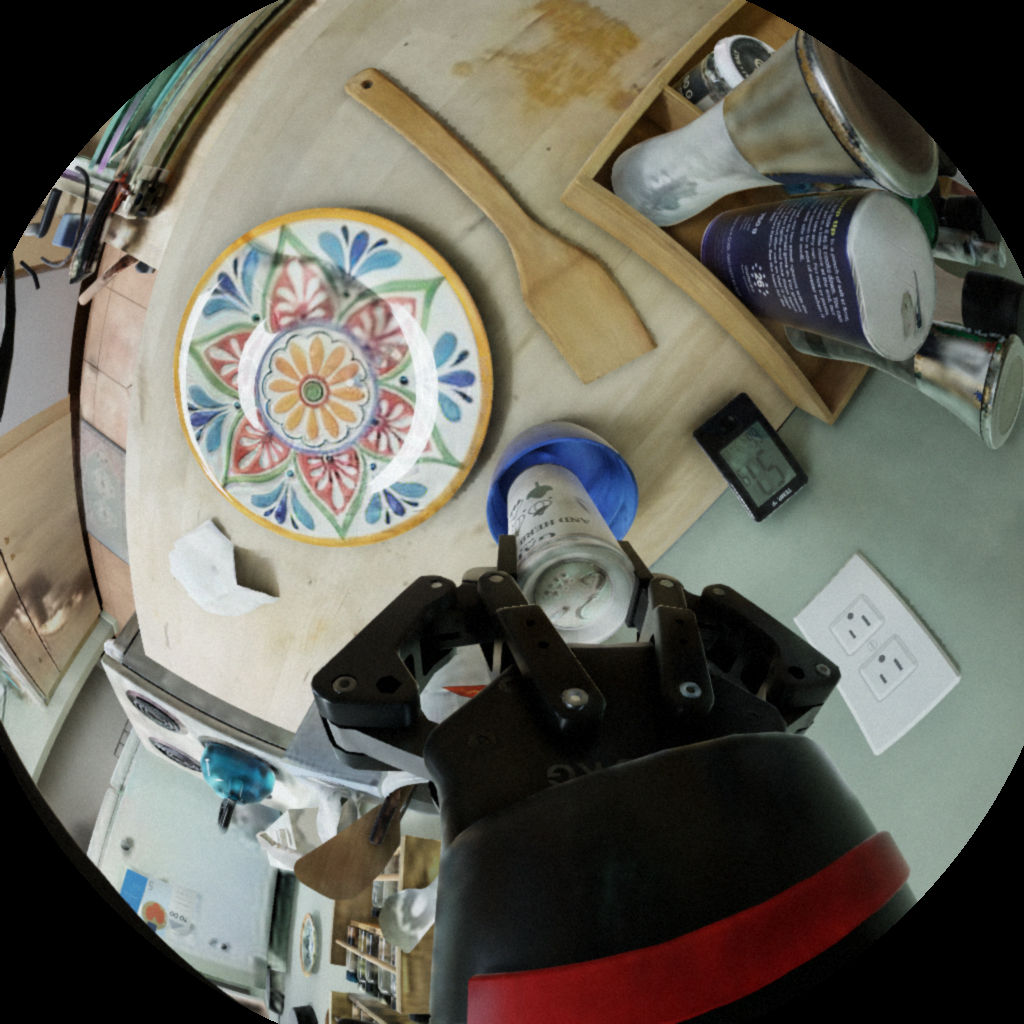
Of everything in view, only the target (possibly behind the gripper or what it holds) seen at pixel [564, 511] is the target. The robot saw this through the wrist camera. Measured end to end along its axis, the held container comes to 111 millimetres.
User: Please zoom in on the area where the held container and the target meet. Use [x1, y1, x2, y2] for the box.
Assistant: [300, 280, 750, 730]
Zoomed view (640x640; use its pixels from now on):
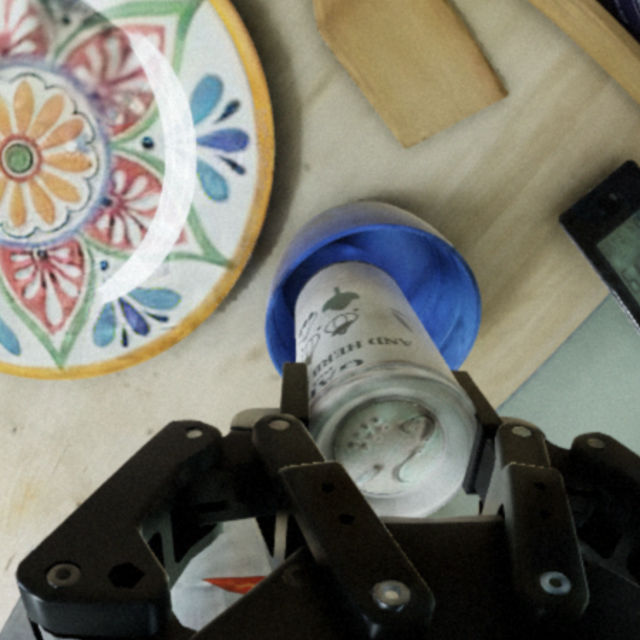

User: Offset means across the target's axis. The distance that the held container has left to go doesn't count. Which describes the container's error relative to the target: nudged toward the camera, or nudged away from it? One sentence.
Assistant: It's nudged toward the camera.

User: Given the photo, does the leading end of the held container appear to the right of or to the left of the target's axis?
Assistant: Left

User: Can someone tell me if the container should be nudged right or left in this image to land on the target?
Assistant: It should be nudged right.

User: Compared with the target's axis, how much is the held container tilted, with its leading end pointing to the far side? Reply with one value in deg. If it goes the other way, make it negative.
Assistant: +11

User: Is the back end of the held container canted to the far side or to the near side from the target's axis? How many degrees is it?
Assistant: 11° to the near side
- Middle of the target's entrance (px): (376,329)
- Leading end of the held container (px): (350,314)
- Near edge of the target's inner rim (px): (348,234)
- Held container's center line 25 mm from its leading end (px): (356,336)
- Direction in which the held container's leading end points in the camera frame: [-0.01, -0.37, 0.93]
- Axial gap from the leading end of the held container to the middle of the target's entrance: 15.9 mm
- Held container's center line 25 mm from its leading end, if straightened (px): (359,346)
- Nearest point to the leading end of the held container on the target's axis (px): (382,347)
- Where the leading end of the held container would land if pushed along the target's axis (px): (346,297)
